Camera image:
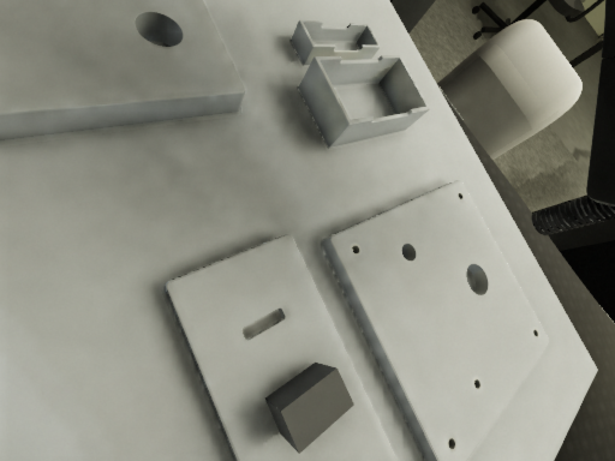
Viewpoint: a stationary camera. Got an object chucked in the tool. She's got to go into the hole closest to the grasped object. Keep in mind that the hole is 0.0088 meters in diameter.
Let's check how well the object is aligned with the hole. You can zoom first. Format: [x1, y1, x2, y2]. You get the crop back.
[315, 90, 615, 390]
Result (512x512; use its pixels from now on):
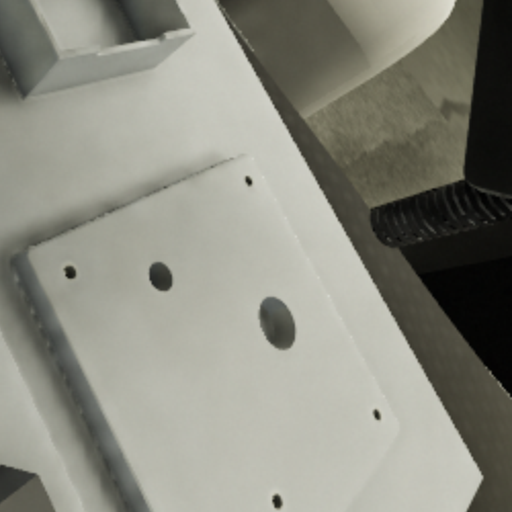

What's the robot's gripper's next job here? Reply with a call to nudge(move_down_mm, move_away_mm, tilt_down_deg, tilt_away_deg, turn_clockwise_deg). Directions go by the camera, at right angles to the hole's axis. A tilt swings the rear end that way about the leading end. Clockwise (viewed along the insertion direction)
nudge(-3.7, -2.2, 0, 0, 0)

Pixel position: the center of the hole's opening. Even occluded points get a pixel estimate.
(161, 276)

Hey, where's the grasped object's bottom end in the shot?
(382, 228)

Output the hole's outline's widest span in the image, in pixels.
31

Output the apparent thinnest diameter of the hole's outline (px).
22

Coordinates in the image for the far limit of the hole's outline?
(171, 273)

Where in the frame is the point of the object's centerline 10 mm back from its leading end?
(447, 210)

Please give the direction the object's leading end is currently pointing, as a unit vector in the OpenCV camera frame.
[-0.41, 0.30, 0.86]

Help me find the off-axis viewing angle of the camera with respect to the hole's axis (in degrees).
47

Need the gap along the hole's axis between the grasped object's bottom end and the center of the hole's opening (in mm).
54.9

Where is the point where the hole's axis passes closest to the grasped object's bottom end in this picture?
(369, 212)

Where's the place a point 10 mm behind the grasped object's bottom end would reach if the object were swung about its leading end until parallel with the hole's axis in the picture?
(447, 210)

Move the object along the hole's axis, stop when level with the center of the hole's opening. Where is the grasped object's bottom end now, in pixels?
(170, 287)

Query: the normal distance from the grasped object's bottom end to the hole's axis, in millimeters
4.3
